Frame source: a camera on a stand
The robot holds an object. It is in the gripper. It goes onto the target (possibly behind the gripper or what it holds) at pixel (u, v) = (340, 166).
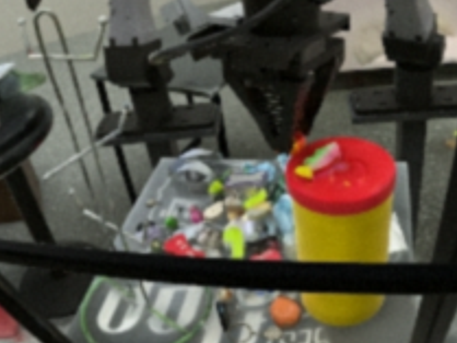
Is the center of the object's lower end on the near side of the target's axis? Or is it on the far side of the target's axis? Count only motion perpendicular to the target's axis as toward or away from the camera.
Far side

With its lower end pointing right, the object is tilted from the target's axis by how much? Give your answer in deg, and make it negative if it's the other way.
-0.4
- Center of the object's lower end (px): [290, 144]
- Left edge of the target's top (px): [285, 169]
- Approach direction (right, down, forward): [0.05, 0.82, 0.57]
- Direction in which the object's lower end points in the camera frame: [0.05, 0.82, 0.57]
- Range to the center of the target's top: 39.3 cm
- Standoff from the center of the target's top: 4 mm
